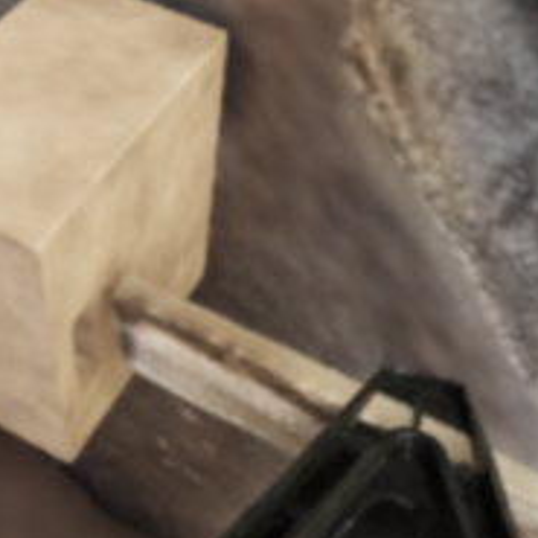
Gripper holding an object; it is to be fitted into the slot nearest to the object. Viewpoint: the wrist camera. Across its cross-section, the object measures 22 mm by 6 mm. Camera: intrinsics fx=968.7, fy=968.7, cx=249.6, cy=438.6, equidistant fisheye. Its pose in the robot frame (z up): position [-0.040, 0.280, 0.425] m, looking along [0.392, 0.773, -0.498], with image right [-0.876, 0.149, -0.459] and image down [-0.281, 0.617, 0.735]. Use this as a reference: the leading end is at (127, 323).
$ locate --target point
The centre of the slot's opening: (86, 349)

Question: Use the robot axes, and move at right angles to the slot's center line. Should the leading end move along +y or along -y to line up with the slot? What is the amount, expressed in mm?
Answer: +y, 3.2 mm

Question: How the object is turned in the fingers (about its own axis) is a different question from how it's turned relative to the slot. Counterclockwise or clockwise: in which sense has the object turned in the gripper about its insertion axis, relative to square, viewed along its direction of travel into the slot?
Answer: Counterclockwise

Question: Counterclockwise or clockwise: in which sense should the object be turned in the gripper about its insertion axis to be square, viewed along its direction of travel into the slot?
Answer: Clockwise

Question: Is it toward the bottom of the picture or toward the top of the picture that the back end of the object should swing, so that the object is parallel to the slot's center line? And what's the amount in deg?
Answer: 0°

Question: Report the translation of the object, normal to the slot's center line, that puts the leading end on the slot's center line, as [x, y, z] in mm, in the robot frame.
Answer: [1.0, 3.2, 5.9]

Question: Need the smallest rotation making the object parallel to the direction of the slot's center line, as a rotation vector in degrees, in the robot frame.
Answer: [-1, -3, -6]

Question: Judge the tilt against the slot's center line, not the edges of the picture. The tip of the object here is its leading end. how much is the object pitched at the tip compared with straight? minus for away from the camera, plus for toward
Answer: -7°

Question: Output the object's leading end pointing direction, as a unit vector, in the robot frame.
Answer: [0.98, -0.21, -0.06]
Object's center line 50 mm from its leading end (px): (401, 460)
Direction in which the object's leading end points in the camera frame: [-0.86, -0.44, 0.25]
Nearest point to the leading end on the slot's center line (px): (107, 360)
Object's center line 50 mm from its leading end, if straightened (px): (401, 463)
